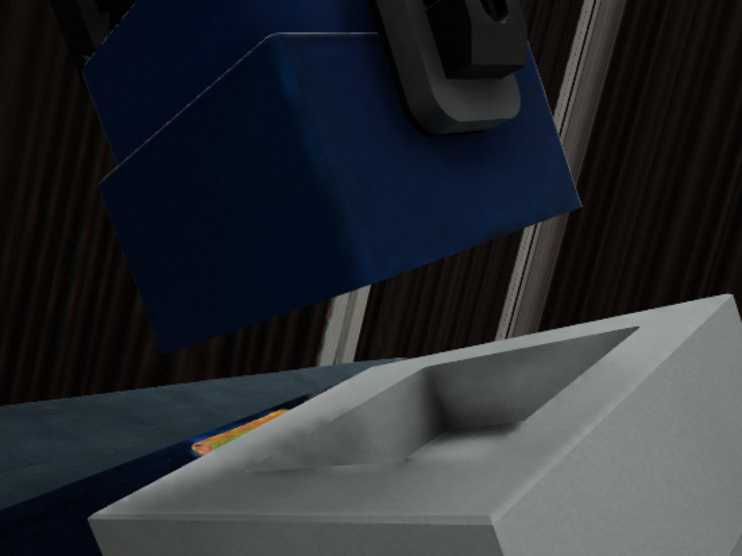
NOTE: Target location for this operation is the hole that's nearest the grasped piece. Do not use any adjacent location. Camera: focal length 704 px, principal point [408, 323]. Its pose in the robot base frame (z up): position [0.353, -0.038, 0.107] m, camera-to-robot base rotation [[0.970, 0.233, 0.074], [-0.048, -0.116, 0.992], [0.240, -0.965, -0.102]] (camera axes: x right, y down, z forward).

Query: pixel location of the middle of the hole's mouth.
[444, 398]

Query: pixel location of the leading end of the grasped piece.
[372, 281]

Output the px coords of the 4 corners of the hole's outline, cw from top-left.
[241, 472], [424, 366], [643, 324], [480, 456]

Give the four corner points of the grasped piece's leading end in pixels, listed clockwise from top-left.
[159, 356], [377, 277], [586, 205], [362, 287]

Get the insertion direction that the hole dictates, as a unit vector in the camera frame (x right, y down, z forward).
[0.34, 0.94, 0.10]

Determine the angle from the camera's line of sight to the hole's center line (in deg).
77°

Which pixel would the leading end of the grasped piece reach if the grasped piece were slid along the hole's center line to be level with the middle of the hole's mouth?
[420, 414]

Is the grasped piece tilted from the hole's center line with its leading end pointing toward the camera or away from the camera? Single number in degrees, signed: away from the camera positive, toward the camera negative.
-1

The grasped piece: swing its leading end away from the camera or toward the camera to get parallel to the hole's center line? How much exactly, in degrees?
Away, 1°

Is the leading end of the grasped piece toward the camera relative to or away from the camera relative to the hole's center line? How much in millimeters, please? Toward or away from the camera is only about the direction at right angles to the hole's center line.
Toward, 6.5 mm

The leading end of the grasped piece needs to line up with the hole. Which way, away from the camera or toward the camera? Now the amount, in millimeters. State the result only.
Away, 6.5 mm

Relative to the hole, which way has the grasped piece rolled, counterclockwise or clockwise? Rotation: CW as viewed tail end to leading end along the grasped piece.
Clockwise

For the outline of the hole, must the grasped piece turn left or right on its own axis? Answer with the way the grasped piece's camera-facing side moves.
Right

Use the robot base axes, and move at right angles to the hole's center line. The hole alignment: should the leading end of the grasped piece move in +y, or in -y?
+y

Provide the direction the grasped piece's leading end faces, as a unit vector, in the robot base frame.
[0.55, -0.04, -0.84]

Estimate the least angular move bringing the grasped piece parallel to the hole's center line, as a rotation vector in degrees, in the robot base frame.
[1, 0, 1]
